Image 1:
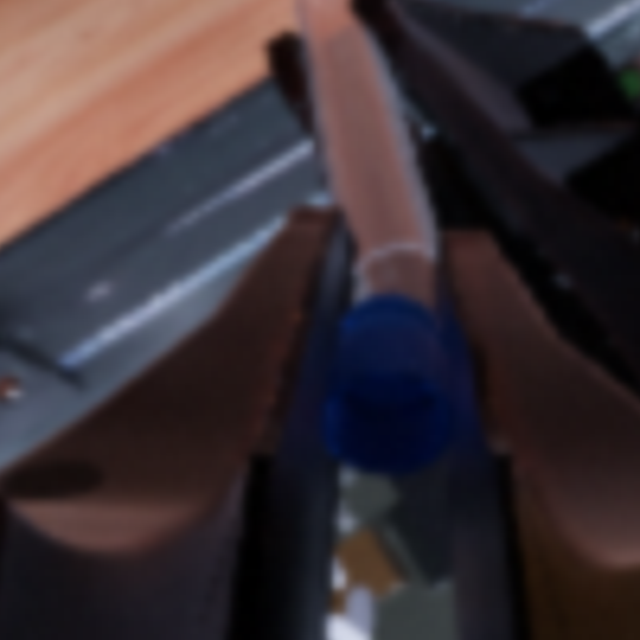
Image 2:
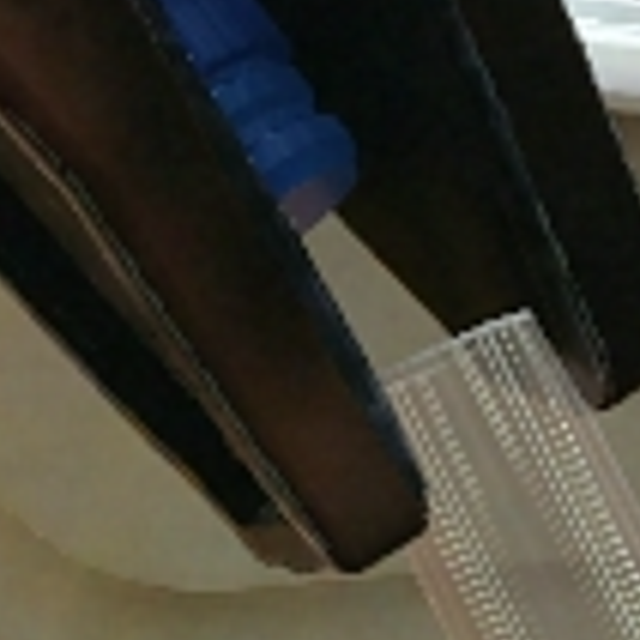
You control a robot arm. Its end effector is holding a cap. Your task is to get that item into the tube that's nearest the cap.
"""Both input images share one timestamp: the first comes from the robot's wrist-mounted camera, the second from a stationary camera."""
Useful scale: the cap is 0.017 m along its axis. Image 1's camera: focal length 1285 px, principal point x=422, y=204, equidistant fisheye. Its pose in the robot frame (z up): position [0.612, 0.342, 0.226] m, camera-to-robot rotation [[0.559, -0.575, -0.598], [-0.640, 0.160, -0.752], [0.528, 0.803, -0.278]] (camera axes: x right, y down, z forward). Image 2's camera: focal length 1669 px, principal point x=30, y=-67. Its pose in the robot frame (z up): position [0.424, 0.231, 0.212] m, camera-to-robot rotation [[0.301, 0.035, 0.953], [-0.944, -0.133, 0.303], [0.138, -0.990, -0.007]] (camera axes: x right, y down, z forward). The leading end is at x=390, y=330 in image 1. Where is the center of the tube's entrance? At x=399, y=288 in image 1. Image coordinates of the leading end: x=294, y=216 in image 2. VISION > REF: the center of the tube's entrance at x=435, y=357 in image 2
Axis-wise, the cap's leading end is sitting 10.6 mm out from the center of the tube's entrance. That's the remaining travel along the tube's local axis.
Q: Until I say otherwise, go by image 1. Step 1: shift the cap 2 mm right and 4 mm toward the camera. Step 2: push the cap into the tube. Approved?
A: Not yet. That move goes the wrong way. Tilt the cap's tail end 7.7° right and 10.5° away from the camera, pivoting on its leading end. Move the cap 2 mm right and 4 mm away from the camera. Then push it straight in.
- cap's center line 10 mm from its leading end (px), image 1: x=388, y=384
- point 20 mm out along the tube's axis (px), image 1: x=429, y=412
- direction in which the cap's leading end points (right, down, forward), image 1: [0.00, -0.46, 0.89]
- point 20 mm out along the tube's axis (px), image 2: x=277, y=40
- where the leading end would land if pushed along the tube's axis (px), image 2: x=377, y=387
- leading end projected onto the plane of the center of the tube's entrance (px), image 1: x=376, y=267
